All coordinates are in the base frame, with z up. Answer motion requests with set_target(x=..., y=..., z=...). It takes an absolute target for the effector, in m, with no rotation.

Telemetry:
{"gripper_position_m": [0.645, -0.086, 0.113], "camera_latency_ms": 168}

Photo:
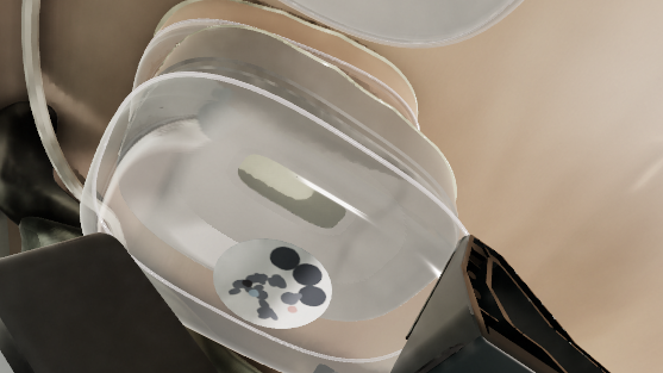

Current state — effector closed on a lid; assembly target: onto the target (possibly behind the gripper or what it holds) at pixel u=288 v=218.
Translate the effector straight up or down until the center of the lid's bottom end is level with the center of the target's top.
set_target(x=0.645, y=-0.086, z=0.096)
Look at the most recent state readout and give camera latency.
168 ms
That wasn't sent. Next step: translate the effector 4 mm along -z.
set_target(x=0.645, y=-0.086, z=0.109)
